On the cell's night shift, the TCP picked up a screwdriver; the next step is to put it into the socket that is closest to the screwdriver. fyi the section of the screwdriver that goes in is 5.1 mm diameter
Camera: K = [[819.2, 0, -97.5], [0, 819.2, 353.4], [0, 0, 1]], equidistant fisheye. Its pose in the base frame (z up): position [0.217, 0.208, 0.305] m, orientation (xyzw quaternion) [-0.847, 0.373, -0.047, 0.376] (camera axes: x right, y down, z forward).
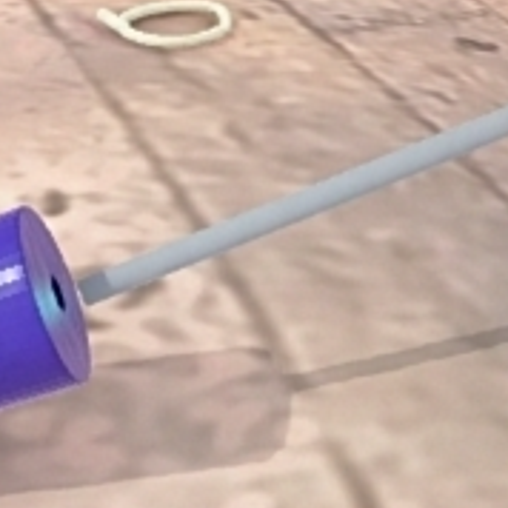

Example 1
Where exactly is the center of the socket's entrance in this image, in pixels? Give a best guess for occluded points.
(57, 293)

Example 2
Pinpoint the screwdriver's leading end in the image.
(81, 294)

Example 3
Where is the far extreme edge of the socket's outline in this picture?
(61, 292)

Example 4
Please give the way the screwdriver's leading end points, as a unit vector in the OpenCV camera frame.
[-0.88, 0.36, 0.33]

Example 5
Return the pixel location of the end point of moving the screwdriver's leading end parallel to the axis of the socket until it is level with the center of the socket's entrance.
(67, 298)

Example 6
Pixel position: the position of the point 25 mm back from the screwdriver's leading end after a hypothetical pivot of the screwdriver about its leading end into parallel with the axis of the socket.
(211, 250)

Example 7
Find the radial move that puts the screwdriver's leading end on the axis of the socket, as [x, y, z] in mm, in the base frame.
[-3.7, -1.2, 5.0]

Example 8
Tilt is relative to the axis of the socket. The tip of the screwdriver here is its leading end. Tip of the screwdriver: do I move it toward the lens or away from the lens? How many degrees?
Away from the lens, 5°

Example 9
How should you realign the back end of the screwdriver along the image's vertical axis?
Tilt it down

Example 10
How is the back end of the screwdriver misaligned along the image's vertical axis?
Tilted up

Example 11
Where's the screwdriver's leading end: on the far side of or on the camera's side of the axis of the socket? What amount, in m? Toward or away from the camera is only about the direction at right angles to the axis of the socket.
Hard to tell from this view: somewhere between 0.0010 m to the camera's side and 0.0100 m to the far side. I'd look again from closer, or from another side.

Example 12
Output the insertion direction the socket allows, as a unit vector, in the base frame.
[-0.65, 0.70, -0.32]

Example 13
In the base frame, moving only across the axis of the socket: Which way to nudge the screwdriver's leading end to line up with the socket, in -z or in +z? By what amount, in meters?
0.0050 m +z

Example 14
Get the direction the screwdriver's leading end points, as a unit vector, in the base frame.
[-0.72, 0.63, -0.30]

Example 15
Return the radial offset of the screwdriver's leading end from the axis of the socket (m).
0.0063
